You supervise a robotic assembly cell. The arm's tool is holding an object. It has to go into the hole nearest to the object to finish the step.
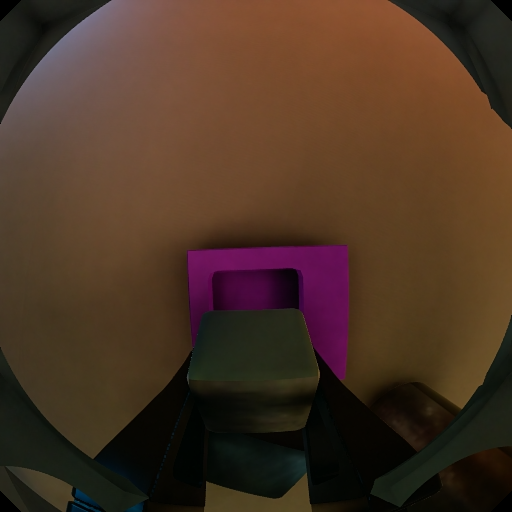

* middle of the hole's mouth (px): [256, 316]
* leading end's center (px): [253, 342]
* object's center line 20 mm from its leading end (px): [254, 379]
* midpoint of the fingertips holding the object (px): [253, 350]
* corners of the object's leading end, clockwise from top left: [203, 308], [300, 305], [293, 367], [215, 369]
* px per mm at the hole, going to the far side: 2.1
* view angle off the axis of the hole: 13°
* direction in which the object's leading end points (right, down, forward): [-0.02, -0.41, 0.91]
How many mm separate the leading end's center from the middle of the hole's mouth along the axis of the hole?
Can't tell exactly from nearly end-on: roughly 4 to 17 mm. A side view would help.
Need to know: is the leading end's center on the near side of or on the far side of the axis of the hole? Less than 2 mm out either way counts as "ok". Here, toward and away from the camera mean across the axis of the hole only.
far side
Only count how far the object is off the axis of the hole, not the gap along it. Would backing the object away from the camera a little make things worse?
Yes
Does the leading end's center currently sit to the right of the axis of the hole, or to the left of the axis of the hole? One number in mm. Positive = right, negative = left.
-2
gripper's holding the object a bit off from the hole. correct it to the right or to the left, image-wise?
to the right
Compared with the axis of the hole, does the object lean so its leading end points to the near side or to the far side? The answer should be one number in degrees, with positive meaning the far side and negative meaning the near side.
-26
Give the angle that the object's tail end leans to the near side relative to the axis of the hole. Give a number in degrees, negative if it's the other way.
-26
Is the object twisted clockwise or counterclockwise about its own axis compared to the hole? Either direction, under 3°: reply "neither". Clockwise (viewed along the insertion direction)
neither
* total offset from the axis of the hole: 9 mm
